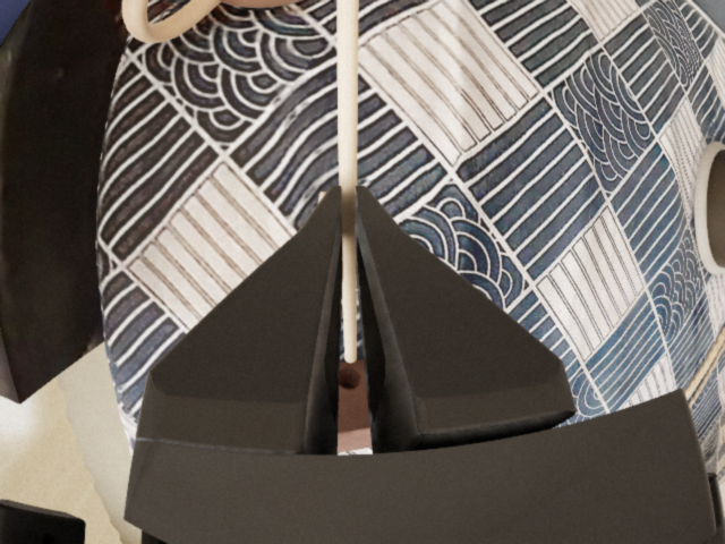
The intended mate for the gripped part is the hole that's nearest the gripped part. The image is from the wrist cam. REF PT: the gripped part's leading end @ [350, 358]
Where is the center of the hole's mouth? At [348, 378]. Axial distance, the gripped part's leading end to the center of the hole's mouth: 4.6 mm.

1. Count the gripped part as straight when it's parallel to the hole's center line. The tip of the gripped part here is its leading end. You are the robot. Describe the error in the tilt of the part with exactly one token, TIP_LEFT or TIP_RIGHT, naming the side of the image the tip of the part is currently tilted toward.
TIP_RIGHT
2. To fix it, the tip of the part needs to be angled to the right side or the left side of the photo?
It needs to be angled to the left side.
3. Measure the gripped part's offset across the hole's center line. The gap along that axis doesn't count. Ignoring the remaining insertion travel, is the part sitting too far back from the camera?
Yes.
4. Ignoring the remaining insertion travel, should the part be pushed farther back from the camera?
No.
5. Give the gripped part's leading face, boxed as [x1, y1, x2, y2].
[344, 354, 356, 363]
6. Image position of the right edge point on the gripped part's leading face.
[356, 359]
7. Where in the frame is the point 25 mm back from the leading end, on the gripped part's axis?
[349, 319]
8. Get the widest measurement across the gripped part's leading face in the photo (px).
12
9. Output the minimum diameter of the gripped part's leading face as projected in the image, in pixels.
9
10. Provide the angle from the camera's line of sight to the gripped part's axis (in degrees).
37
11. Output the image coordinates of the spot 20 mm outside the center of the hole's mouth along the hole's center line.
[355, 350]
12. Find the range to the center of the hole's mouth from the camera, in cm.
15.0 cm
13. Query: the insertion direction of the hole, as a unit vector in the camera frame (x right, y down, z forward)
[-0.17, 0.77, 0.62]
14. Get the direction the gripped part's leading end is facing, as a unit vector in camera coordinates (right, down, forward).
[-0.01, 0.78, 0.62]
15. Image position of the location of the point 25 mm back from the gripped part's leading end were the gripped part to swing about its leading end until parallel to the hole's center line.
[360, 320]
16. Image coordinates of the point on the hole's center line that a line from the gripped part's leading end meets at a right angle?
[350, 372]
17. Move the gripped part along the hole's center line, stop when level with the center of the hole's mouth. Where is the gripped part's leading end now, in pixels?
[349, 365]
